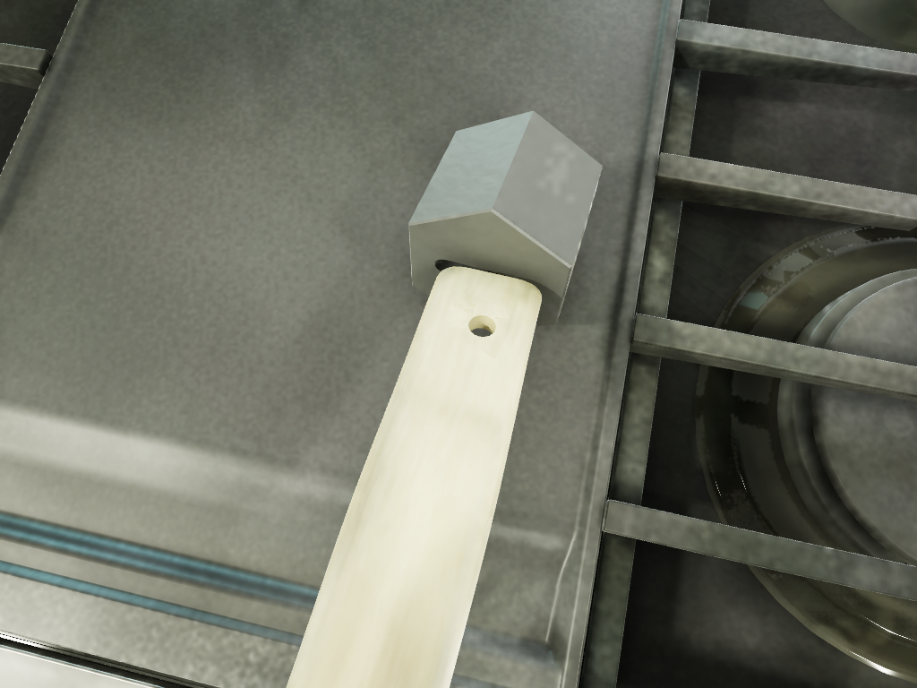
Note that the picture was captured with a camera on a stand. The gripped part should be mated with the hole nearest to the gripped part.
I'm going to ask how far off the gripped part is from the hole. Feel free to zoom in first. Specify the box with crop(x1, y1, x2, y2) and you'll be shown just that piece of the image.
crop(200, 148, 740, 688)
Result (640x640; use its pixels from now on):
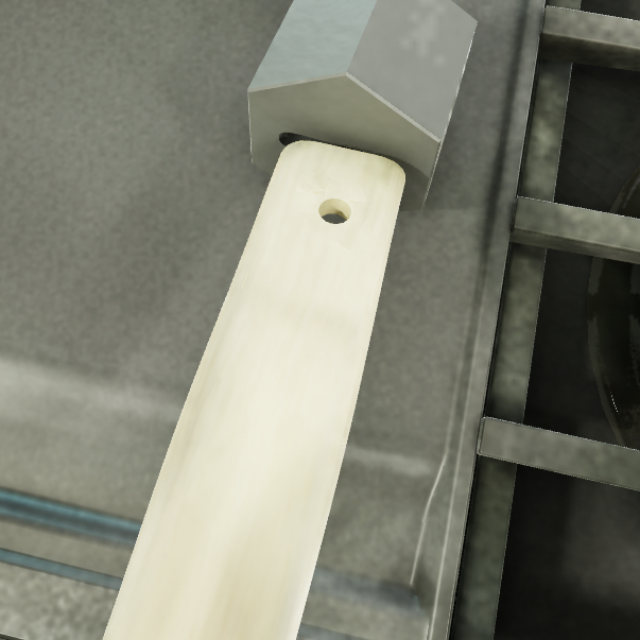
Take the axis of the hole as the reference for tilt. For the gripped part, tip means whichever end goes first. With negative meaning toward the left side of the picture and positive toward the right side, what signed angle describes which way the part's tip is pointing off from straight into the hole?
-3°
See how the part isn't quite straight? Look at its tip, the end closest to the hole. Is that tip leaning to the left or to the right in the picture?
Left
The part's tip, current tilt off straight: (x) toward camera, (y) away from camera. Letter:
y
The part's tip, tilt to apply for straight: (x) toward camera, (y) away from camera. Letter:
x
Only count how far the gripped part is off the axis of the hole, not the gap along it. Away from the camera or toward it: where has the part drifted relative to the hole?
Toward it
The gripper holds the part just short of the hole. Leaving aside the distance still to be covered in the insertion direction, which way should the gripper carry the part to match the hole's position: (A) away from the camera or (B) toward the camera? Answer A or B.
A
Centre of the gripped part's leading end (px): (346, 156)
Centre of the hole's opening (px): (338, 153)
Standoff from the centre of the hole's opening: 3.1 mm
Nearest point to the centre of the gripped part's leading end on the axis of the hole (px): (333, 164)
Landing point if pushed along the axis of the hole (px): (350, 145)
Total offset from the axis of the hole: 4.4 mm
